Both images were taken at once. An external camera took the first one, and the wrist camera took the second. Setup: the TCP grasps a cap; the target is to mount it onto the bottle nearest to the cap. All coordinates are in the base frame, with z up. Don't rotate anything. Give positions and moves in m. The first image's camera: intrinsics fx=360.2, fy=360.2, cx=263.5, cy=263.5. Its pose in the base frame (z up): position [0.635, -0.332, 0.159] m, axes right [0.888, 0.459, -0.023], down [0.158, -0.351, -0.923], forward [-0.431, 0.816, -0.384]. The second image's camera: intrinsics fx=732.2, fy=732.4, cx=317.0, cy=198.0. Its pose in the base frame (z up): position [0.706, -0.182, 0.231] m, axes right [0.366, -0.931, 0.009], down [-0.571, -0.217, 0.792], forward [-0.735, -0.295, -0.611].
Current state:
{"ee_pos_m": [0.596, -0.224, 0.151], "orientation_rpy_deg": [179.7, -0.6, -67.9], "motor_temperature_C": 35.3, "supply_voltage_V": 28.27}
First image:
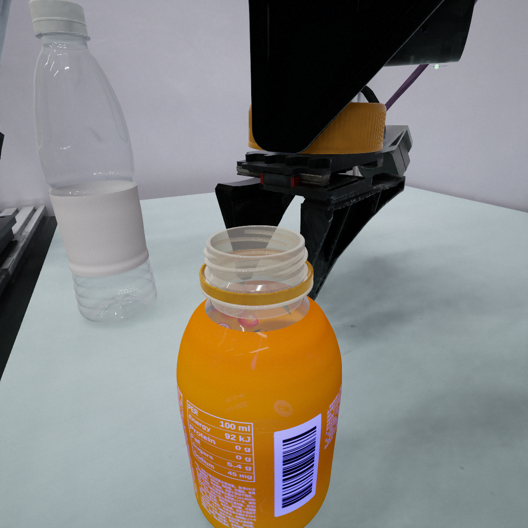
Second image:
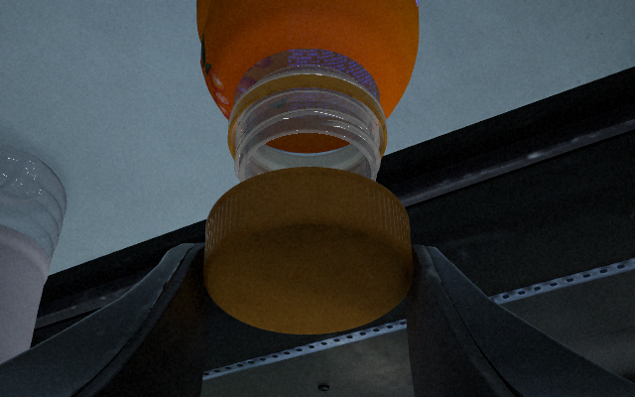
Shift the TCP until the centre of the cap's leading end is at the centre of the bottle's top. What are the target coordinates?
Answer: [0.579, -0.231, 0.121]

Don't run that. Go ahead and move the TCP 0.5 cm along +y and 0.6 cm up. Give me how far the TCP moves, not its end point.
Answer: [0.000, 0.005, 0.006]
